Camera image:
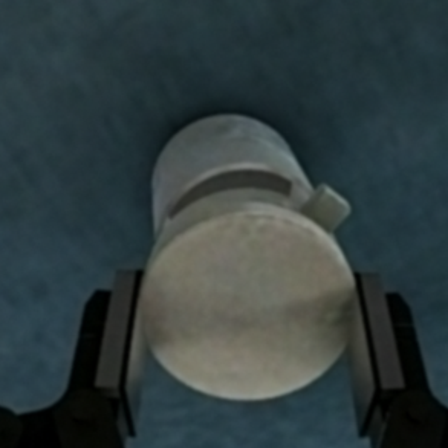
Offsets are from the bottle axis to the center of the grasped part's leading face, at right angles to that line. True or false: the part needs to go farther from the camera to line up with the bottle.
False
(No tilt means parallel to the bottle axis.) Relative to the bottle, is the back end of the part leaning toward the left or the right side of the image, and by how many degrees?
Toward the left side, 6 degrees
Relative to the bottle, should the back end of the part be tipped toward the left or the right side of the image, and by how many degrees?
Toward the right side, 6 degrees
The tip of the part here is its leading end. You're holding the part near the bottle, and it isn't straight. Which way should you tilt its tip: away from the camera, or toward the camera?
toward
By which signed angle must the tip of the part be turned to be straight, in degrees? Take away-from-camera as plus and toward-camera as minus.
-5°
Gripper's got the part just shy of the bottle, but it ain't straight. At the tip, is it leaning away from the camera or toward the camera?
Away
